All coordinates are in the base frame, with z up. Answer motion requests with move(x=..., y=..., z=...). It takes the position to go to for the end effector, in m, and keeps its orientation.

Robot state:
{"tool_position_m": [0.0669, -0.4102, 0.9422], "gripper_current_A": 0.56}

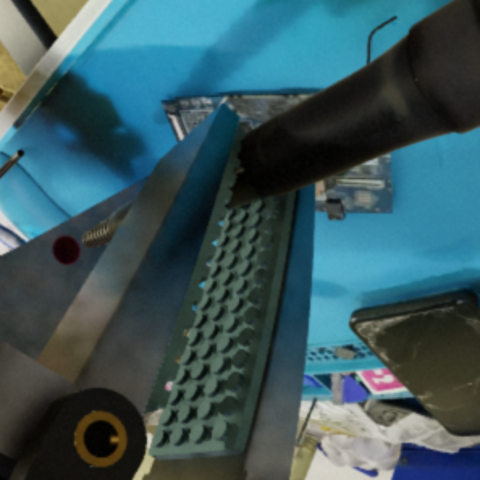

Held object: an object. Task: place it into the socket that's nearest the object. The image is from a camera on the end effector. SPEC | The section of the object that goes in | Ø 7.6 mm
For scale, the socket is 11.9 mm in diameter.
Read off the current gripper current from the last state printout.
0.56 A
